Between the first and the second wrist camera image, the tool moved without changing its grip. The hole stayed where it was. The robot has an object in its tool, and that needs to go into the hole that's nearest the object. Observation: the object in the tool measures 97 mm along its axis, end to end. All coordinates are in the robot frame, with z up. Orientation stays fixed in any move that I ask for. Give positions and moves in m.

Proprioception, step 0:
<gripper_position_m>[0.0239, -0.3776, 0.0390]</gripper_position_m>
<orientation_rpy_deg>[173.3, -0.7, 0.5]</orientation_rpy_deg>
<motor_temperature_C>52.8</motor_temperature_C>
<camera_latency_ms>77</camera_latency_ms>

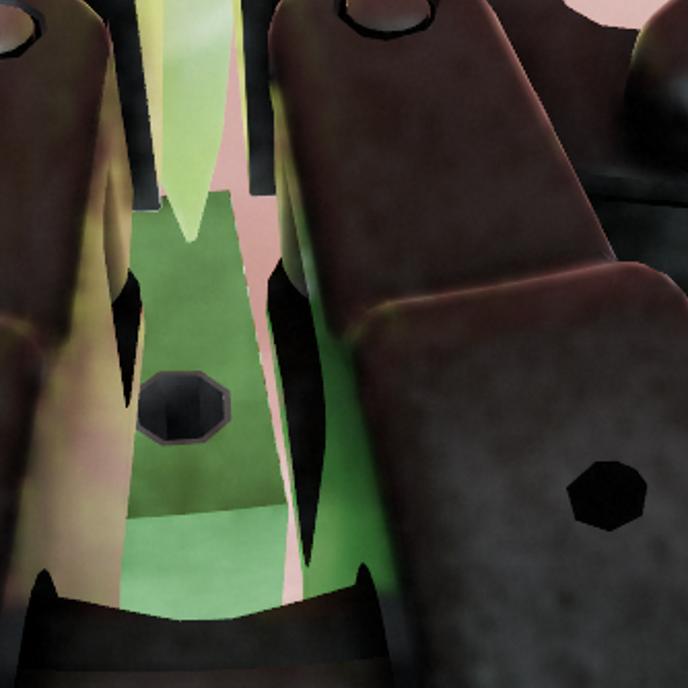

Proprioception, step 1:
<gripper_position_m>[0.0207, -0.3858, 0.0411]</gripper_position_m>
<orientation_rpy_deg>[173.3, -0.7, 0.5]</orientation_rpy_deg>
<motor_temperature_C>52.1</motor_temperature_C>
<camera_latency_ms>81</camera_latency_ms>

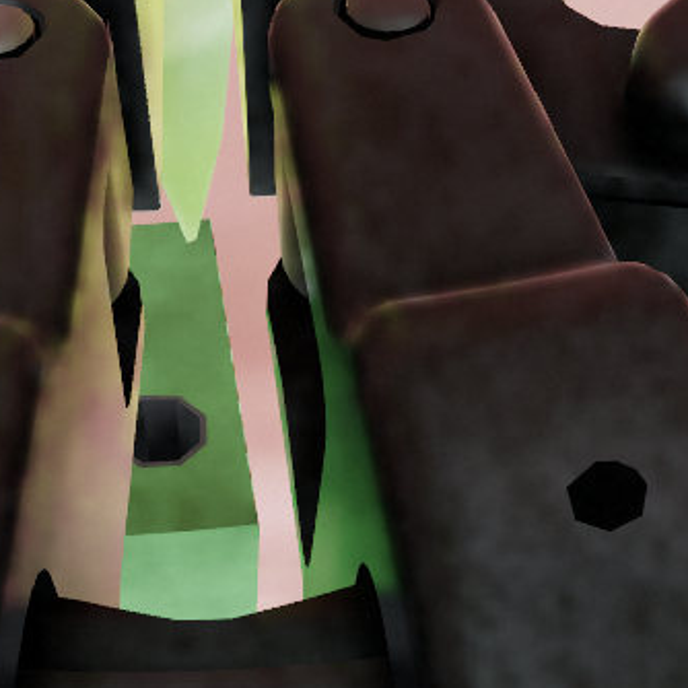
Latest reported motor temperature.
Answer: 52.1 C
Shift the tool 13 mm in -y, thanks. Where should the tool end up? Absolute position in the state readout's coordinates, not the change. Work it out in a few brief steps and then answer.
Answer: Now at [0.0207, -0.3858, 0.0411]
Move by [0.0000, -0.0130, 0.0000]
x: 0.0207 + 0.0000 = 0.0207
y: -0.3858 - 0.0130 = -0.3988
z: 0.0411 + 0.0000 = 0.0411
Answer: [0.0207, -0.3988, 0.0411]
